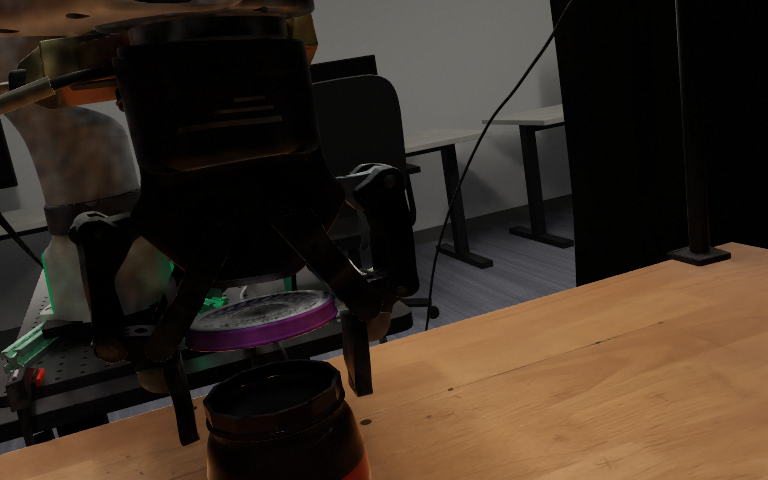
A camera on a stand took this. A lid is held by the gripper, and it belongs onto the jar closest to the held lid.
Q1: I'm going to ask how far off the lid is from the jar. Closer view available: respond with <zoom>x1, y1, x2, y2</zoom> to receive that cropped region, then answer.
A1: <zoom>150, 200, 430, 480</zoom>
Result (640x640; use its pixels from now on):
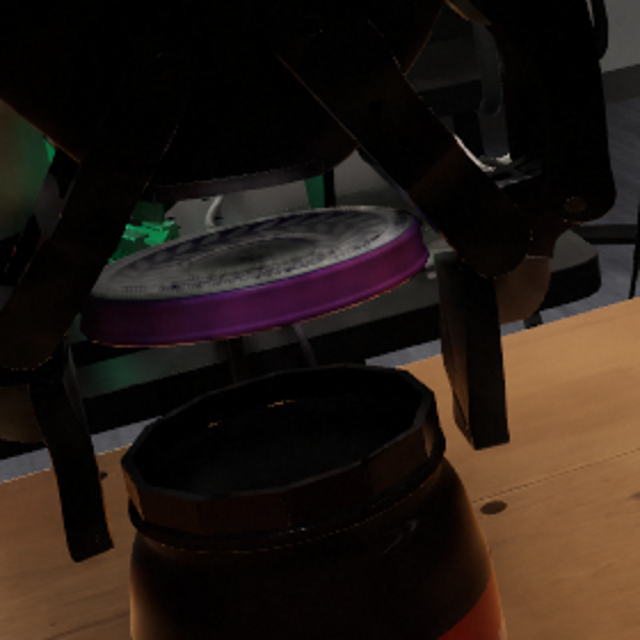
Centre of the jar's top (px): (279, 425)
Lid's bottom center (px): (257, 290)
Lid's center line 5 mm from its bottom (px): (252, 265)
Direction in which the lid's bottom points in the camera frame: [0.17, 0.98, 0.14]
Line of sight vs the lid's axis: 77 deg
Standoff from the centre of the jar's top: 25.7 mm
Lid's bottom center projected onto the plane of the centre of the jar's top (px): (283, 414)
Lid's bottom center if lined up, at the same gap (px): (253, 299)

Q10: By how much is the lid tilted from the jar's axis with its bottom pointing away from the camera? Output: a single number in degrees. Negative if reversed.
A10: -5

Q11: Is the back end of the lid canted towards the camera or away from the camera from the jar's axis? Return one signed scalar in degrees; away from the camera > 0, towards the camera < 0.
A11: 5

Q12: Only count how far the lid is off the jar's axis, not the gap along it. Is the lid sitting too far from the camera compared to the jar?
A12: Yes

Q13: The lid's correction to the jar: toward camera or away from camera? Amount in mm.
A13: Toward camera, 5.3 mm.
